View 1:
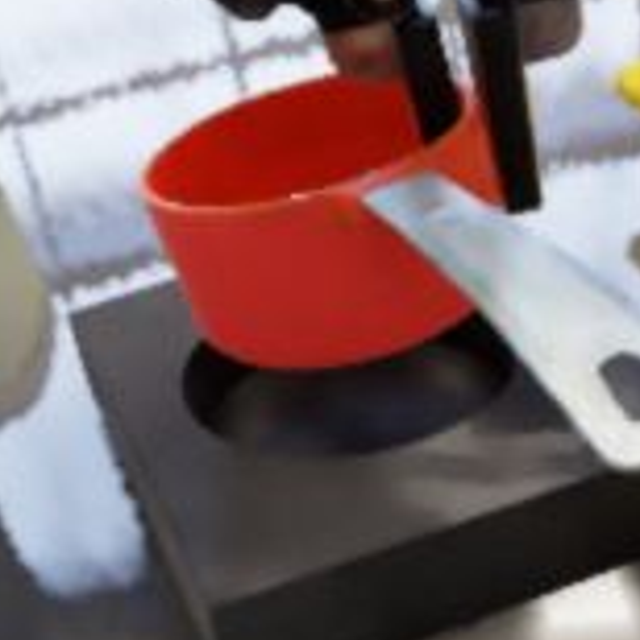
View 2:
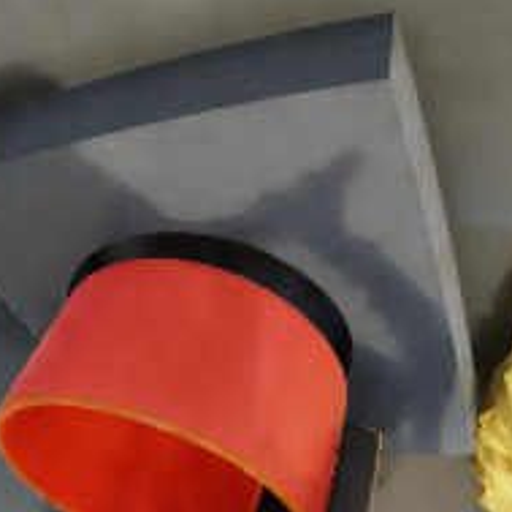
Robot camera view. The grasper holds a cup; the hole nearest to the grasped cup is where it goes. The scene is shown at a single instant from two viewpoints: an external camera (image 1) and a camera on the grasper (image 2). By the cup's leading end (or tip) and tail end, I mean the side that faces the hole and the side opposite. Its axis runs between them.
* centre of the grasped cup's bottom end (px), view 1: (352, 289)
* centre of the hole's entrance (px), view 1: (347, 355)
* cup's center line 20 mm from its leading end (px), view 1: (323, 193)
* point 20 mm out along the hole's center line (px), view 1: (330, 260)
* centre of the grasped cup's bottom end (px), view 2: (205, 358)
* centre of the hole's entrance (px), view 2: (205, 338)
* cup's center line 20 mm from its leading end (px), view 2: (170, 441)
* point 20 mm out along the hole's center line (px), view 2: (183, 416)
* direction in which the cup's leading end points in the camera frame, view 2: [0.31, -0.79, 0.52]
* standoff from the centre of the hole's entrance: 1.00 cm
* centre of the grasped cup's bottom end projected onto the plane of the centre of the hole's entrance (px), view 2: (216, 319)
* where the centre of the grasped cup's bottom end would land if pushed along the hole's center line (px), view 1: (359, 334)
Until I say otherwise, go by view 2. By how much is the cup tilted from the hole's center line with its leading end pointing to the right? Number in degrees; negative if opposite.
+6
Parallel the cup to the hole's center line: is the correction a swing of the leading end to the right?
no
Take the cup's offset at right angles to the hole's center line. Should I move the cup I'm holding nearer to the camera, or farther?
I should move it farther.
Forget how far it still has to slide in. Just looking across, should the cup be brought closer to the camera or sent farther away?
farther away
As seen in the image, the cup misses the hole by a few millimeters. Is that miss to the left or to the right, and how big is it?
To the right, 1.2 mm
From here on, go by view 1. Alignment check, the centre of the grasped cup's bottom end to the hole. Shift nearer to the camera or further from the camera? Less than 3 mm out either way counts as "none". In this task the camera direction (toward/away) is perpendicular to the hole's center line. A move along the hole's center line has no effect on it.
nearer
